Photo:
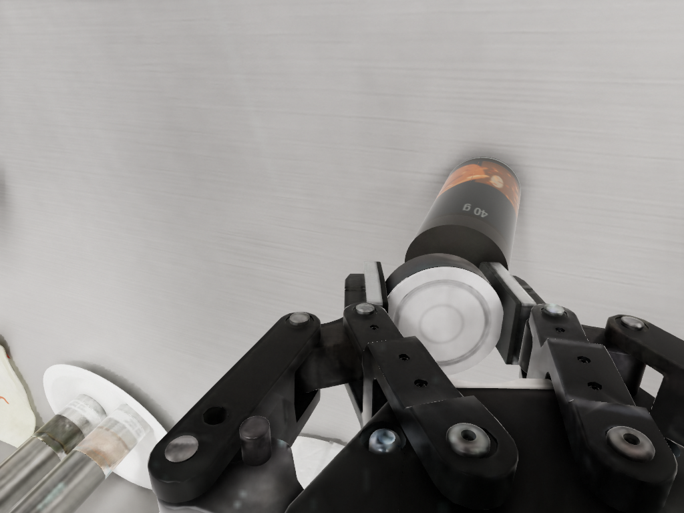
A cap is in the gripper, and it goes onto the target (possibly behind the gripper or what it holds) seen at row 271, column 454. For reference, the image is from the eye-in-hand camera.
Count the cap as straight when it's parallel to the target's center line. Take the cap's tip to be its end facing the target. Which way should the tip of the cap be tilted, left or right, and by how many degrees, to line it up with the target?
Right, 19 degrees
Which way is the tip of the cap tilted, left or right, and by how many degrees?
Left, 19 degrees
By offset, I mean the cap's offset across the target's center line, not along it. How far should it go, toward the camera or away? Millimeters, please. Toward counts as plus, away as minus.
+1.5 mm
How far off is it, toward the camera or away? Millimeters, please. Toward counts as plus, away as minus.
-1.5 mm
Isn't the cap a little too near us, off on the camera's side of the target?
No
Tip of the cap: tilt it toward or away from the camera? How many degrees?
Toward, 15°
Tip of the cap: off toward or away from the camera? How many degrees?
Away, 15°
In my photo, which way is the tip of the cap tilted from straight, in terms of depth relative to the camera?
Away from the camera
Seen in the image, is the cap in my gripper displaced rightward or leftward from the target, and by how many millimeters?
Leftward, 2.3 mm
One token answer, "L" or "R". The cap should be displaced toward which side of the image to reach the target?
R
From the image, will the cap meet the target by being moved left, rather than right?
No
